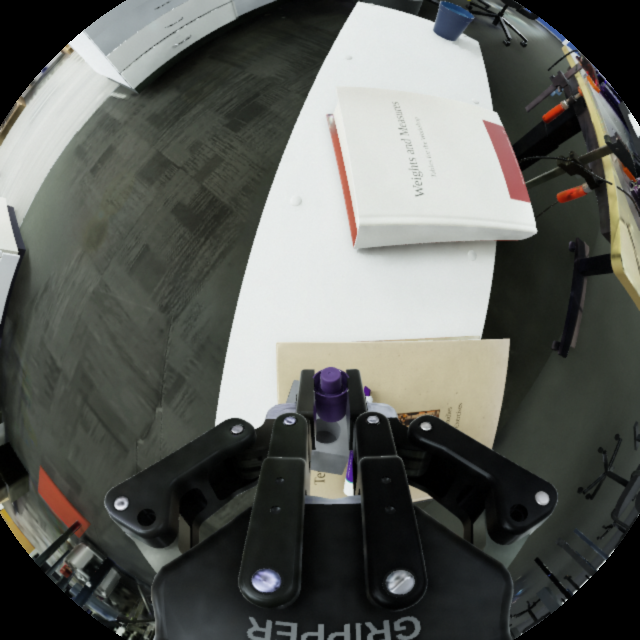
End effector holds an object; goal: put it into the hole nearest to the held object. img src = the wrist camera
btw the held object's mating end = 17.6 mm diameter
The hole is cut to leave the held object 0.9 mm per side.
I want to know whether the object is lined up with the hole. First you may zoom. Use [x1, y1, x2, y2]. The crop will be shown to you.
[230, 330, 380, 480]
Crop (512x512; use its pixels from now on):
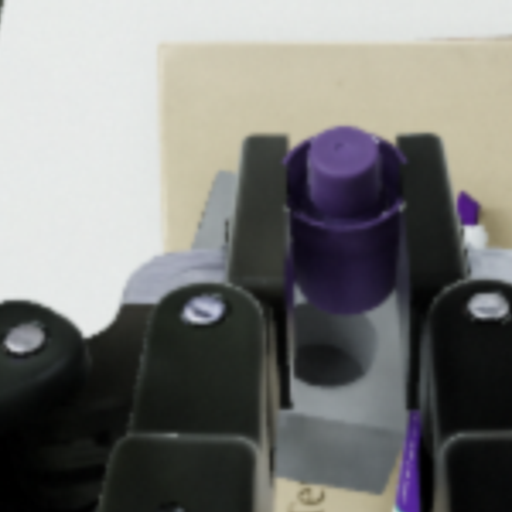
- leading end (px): (346, 273)
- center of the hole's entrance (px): (326, 342)
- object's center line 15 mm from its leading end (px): (345, 214)
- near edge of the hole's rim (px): (318, 386)
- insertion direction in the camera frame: [-0.07, 0.82, 0.57]
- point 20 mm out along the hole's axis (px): (335, 282)
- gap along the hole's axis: 31 mm
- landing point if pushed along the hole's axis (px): (329, 367)
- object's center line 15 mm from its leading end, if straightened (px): (357, 213)
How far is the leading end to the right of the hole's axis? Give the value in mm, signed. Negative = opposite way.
1
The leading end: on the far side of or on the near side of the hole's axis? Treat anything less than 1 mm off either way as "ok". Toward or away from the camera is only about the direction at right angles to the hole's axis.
near side
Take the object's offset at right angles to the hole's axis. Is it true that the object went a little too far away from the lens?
No
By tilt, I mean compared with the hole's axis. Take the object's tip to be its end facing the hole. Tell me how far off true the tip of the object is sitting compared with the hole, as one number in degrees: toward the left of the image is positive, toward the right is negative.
-6°
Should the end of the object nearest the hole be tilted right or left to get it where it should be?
left
